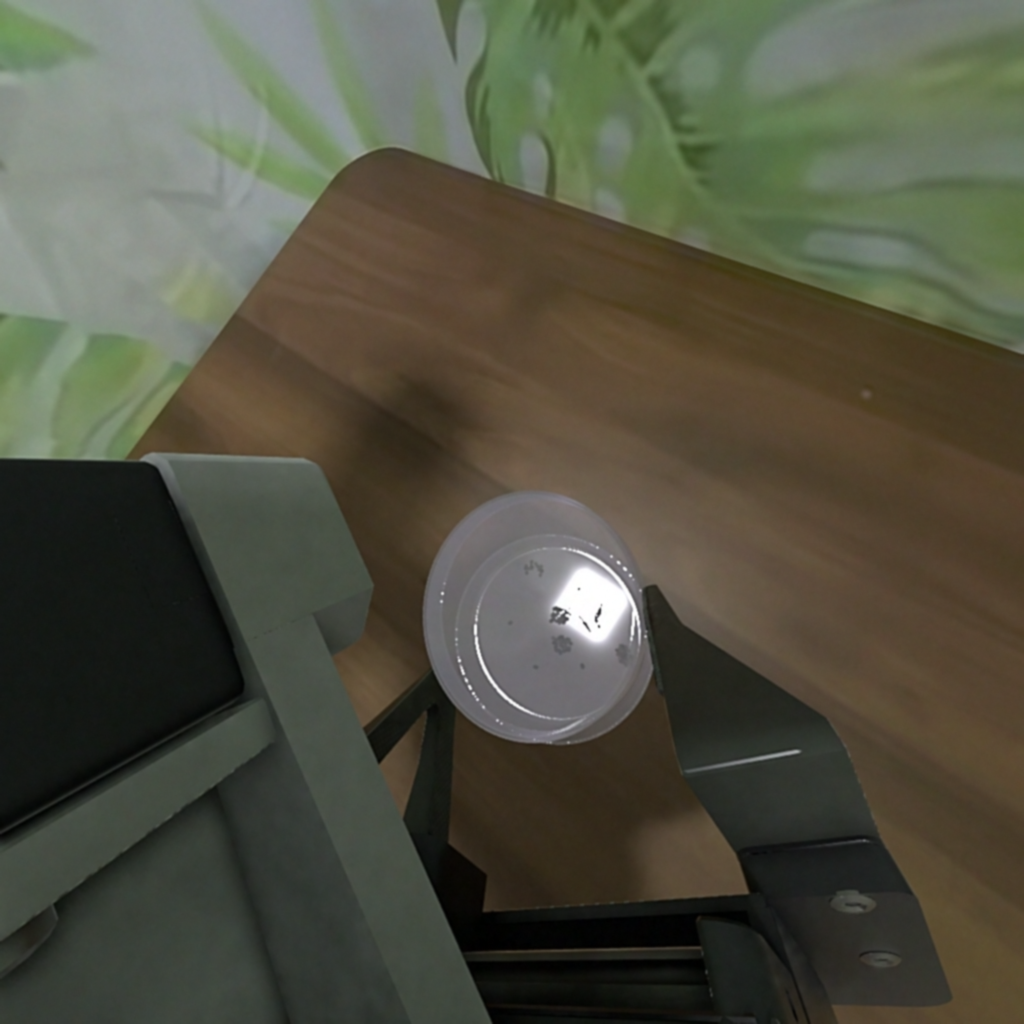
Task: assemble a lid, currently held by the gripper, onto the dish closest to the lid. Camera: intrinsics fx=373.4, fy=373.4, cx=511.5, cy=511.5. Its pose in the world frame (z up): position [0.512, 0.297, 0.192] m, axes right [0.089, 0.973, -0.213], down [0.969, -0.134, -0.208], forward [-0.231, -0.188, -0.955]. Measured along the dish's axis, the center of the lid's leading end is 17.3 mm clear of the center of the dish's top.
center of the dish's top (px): (549, 633)
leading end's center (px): (530, 606)
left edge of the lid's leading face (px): (440, 606)
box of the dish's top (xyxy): [455, 533, 655, 744]
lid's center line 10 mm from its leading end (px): (518, 606)
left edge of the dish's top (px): (454, 631)
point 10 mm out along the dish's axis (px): (546, 635)
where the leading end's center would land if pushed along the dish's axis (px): (536, 605)
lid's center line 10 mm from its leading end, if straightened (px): (525, 607)
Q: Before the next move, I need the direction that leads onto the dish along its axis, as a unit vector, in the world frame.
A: [0.00, 0.00, -1.00]
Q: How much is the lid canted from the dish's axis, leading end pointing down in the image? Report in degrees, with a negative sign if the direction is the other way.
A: 3
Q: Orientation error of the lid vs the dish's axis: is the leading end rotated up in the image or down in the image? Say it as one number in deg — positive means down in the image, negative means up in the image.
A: 3
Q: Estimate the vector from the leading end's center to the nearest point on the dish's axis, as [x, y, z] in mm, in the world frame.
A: [12.4, 4.5, 0.0]
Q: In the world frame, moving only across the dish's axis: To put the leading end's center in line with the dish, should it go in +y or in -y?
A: +y
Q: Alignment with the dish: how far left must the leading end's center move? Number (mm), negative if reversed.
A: -6
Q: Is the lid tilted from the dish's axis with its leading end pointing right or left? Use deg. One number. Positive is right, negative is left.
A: 16
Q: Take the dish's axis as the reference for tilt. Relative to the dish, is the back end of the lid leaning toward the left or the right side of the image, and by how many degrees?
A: Toward the left side, 16 degrees
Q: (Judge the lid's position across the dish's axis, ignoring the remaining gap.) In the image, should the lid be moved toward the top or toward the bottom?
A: Bottom
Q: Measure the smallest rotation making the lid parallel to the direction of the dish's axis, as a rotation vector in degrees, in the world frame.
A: [-16, 4, 0]
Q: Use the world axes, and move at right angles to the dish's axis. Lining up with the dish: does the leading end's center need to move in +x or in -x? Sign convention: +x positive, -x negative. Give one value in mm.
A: 12
